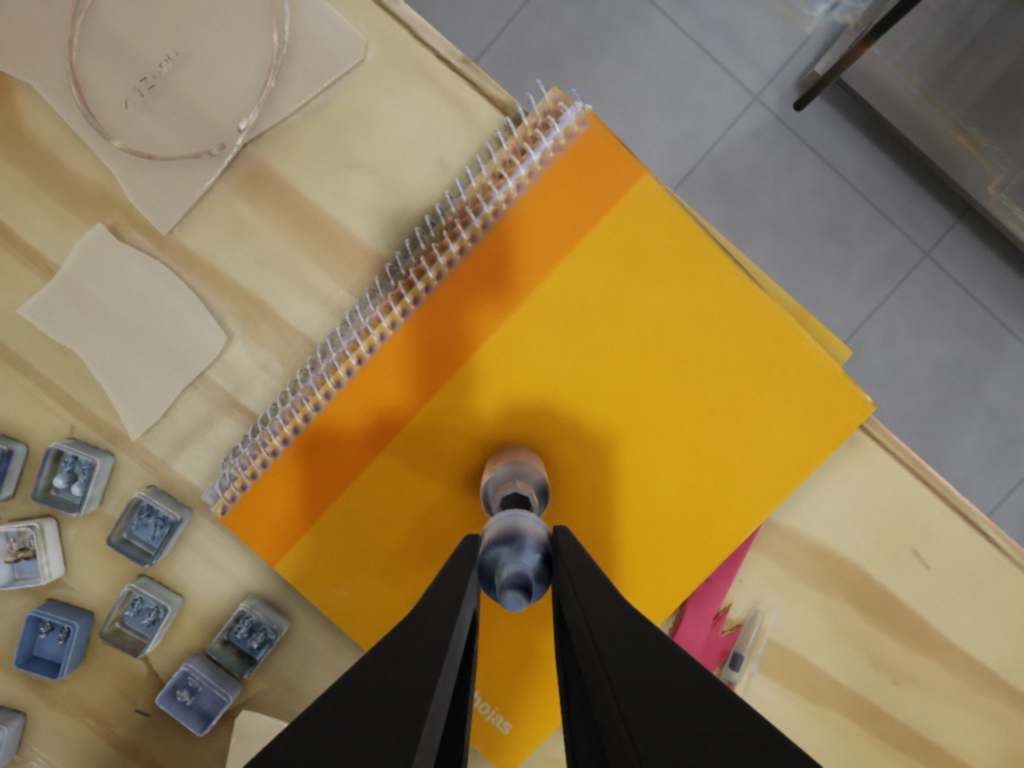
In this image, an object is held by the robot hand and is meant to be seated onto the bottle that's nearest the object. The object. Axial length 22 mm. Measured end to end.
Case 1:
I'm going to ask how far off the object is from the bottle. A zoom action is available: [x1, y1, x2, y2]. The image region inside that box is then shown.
[420, 440, 610, 630]
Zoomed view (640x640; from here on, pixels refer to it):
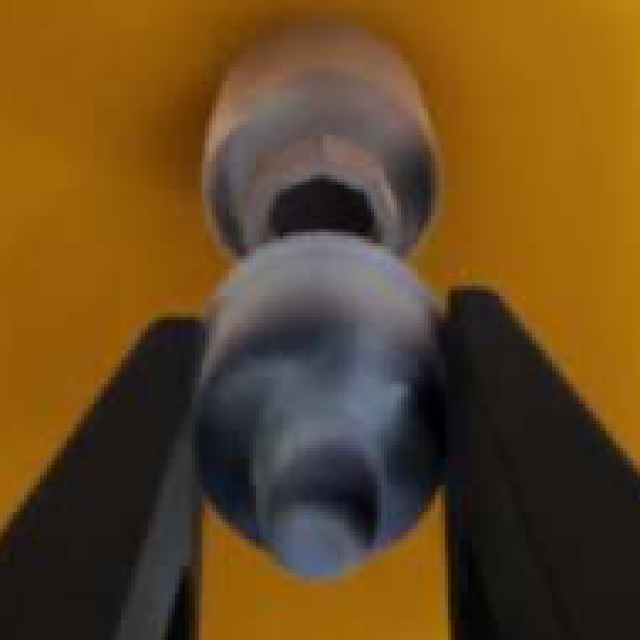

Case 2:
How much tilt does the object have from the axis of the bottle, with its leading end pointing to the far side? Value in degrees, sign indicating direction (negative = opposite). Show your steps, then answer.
If it were straight, the object would be seen about 21° from end-on
It's seen about 26° from end-on
Its back end leans 26 - 21 = 5° to the far side, so its leading end points to the near side
Answer: -5

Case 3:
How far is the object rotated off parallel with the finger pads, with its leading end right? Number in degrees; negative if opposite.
1

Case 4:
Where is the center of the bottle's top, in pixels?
x=321, y=234

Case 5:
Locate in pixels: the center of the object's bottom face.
x=326, y=350

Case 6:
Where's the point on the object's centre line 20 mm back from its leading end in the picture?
x=321, y=517

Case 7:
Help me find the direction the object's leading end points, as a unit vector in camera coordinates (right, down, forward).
[0.02, -0.13, 0.99]

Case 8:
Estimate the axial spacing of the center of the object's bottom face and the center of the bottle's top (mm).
23.7 mm

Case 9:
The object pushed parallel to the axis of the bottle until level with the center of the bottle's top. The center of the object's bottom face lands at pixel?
x=326, y=239
